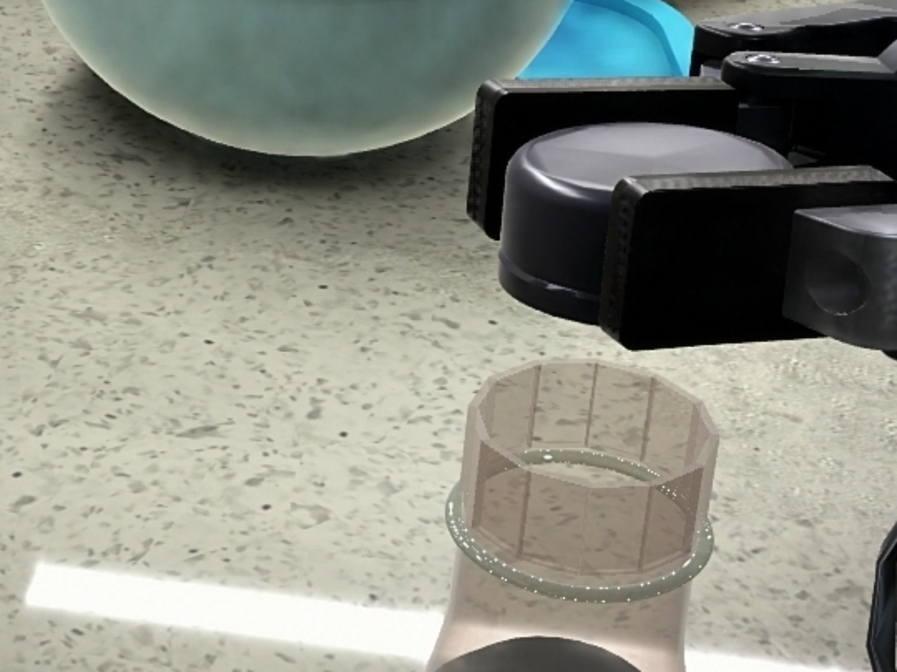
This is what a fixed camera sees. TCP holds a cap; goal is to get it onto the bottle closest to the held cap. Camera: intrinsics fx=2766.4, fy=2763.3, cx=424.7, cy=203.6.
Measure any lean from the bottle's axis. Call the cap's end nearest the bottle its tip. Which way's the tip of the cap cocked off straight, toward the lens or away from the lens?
Toward
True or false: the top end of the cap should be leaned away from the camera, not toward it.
False
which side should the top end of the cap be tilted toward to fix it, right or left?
right
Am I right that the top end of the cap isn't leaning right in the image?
Yes
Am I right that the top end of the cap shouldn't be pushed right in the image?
No
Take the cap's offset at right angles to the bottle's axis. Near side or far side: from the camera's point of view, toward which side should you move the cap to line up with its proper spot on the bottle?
Far side
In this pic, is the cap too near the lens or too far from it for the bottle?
Too near
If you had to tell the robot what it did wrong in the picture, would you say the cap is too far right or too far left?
I'd say it's too far right.
